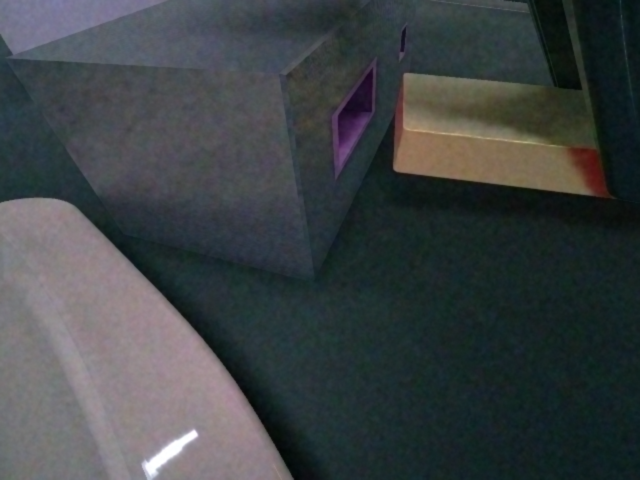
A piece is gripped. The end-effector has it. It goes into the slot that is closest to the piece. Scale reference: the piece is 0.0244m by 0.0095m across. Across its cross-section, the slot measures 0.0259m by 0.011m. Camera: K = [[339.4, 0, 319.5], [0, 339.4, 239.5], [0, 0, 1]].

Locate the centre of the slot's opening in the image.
[357, 113]

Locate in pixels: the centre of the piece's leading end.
[398, 119]

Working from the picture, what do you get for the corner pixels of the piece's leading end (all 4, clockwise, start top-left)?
[403, 72], [402, 128], [392, 172], [395, 112]

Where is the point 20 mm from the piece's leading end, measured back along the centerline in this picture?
[496, 129]

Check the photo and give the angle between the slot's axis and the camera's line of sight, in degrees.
75.3

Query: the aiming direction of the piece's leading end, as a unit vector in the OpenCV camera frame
[-0.99, -0.14, 0.09]

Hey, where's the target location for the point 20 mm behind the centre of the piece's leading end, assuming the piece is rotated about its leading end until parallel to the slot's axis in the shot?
[501, 128]

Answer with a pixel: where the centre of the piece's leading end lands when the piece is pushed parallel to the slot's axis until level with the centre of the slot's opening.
[357, 115]

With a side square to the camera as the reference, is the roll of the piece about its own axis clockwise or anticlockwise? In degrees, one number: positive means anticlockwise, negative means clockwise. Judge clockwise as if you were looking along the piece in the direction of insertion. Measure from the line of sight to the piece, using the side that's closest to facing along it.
27.9

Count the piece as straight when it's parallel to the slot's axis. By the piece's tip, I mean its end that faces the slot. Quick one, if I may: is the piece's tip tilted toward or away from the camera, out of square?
Toward

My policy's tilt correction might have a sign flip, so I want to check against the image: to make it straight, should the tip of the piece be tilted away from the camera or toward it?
The tip should be tilted away from the camera.

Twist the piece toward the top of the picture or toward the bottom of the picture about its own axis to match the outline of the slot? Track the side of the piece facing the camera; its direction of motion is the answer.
Up
